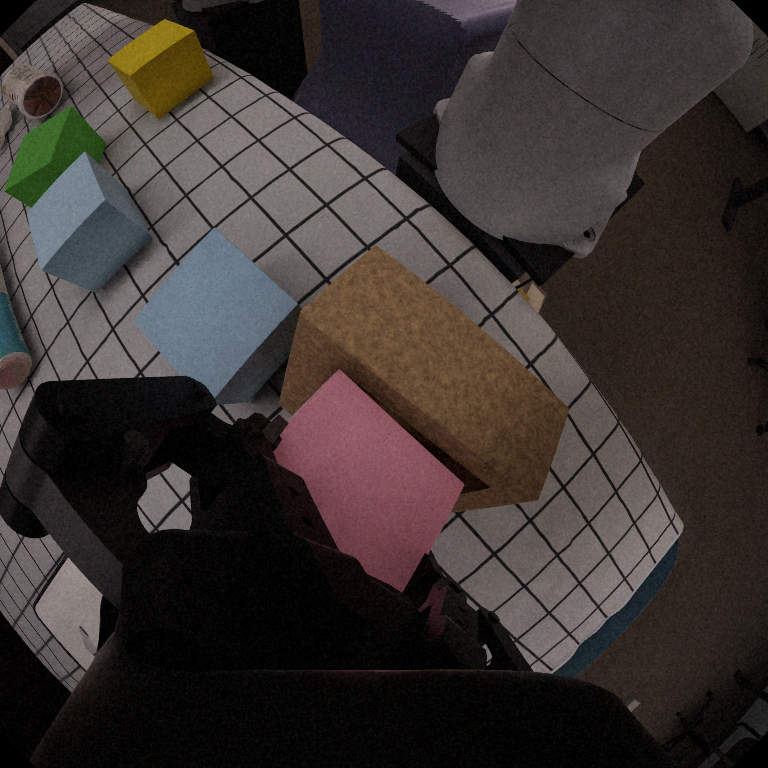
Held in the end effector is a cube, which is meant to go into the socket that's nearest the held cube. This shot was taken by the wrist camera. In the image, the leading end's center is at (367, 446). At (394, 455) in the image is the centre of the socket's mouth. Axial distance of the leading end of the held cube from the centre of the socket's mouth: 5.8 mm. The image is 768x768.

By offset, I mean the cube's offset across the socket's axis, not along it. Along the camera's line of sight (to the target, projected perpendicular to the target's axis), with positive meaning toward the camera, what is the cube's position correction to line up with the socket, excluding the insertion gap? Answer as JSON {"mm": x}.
{"mm": -3.6}

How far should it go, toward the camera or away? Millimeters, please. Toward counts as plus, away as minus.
-3.6 mm

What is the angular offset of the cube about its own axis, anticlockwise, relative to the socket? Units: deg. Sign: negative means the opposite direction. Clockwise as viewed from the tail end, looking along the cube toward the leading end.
-8

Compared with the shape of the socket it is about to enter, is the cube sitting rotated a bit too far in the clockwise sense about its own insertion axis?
Yes

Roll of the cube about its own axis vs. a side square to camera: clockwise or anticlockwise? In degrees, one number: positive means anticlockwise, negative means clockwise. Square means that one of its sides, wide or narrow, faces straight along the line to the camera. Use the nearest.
-15

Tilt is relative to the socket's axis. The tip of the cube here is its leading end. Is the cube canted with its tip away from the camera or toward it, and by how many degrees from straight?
Tip away from the camera, 5°

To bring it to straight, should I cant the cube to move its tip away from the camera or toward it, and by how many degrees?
Tip toward the camera, 5°

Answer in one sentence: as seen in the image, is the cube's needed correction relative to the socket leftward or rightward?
Its needed correction is rightward.

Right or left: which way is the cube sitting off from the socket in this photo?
left

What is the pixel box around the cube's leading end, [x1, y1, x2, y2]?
[291, 367, 465, 496]

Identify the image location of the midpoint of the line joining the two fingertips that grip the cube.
(336, 495)

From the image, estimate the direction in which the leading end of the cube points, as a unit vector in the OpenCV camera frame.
[0.50, -0.65, 0.57]

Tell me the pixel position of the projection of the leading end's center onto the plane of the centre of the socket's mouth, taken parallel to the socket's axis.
(373, 437)

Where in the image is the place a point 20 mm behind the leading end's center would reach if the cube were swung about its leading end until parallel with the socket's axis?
(342, 480)

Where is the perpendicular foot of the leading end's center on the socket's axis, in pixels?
(388, 464)
